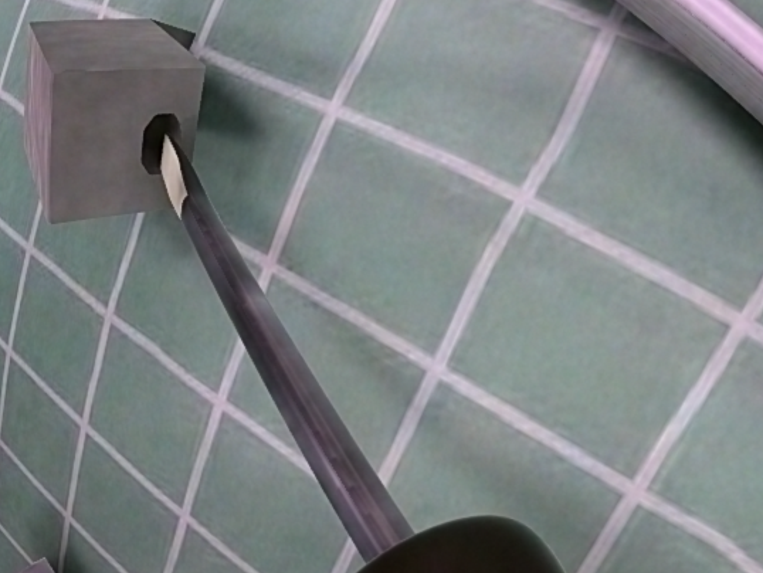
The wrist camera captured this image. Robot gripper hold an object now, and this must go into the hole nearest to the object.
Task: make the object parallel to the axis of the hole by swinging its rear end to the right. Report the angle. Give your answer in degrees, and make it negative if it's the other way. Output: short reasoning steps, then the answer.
Leading end at (164, 151)
50 mm back along its center line: (236, 286)
If it were straight, that would be at (267, 286)
The difference has a component of 29.5 px to the left
At about 6.98 px/mm, that's 29.5 / 6.98 = 4.2 mm
Its rear end leans asin(4.2 / 50) = 5° that way, so its leading end points to the right
=> 5

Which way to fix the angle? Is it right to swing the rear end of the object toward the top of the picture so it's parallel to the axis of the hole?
No

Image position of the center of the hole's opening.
(161, 144)

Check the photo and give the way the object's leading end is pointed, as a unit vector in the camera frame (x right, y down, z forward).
[-0.52, -0.64, 0.57]

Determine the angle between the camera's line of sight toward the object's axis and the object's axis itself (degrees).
25°

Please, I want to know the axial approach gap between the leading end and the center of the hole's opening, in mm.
2.9 mm

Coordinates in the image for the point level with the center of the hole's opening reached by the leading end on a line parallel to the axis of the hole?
(160, 145)
